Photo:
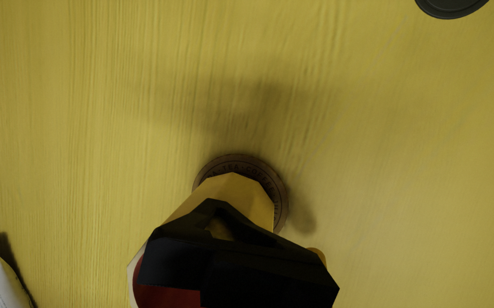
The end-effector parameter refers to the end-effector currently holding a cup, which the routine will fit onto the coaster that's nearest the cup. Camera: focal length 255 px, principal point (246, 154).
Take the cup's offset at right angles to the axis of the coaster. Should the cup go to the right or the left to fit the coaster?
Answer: It should go to the right.
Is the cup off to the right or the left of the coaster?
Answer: It's off to the left.
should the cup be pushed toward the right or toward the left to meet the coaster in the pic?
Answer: toward the right
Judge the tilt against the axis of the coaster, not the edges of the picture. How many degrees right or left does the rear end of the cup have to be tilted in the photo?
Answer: 4° left.
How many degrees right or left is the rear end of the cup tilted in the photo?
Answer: 4° right.
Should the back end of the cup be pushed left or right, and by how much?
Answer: Left, 4°
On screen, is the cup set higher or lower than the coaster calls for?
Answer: lower
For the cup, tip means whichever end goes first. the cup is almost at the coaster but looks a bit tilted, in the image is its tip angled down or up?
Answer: its tip is angled up.
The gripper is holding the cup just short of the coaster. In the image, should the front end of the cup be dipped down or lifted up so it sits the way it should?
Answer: down
